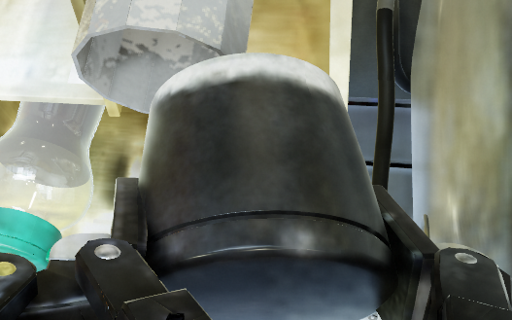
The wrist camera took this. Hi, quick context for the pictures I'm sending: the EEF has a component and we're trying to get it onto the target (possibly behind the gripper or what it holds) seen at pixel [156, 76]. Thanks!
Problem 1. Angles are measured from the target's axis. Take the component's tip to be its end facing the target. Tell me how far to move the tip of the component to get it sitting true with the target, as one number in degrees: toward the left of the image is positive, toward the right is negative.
-9°
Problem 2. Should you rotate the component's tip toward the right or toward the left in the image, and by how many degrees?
Toward the right, 9°
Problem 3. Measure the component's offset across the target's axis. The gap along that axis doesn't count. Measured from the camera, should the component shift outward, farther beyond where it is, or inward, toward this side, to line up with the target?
Outward
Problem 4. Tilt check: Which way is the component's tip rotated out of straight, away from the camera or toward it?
The tip is rotated 6° away from the camera.
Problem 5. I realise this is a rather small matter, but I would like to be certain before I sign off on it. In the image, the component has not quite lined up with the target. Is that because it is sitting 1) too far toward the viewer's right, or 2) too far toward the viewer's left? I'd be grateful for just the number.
1
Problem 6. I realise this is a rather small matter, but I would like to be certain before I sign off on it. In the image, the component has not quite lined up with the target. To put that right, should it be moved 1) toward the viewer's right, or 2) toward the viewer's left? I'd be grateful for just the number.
2
